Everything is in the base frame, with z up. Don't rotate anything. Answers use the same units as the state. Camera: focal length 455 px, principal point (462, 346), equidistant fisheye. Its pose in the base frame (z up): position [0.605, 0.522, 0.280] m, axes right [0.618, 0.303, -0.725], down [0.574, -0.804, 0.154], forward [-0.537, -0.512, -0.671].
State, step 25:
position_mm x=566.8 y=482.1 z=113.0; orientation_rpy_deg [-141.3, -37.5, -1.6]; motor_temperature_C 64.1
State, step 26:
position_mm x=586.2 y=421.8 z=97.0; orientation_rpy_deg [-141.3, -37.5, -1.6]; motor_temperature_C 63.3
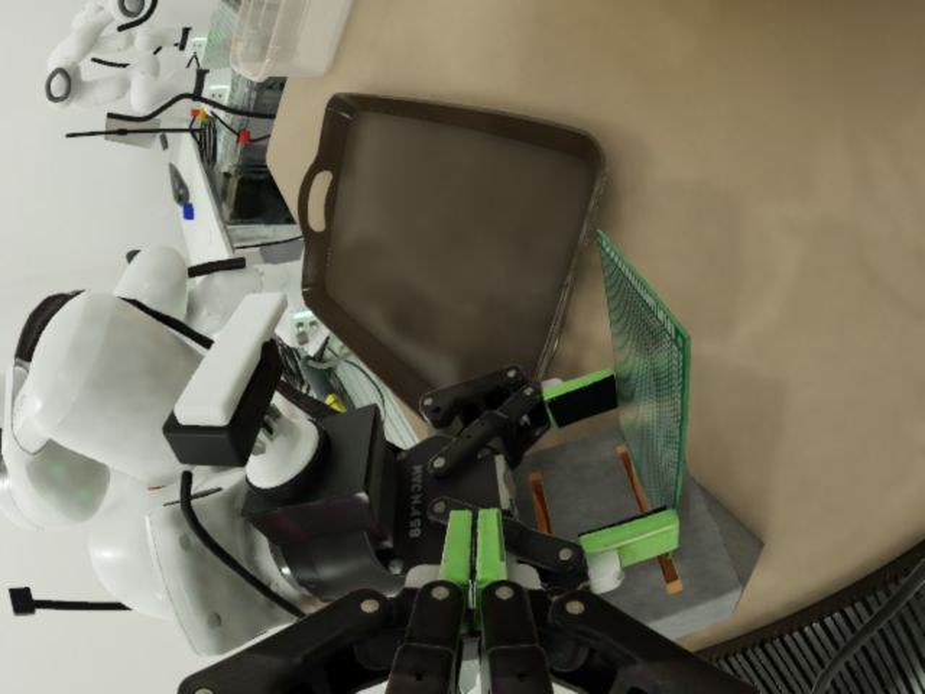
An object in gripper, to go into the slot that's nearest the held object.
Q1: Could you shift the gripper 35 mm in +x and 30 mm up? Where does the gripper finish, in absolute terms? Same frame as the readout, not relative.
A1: x=621.2 y=421.8 z=127.0
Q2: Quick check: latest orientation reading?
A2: [-141.3, -37.5, -1.6]
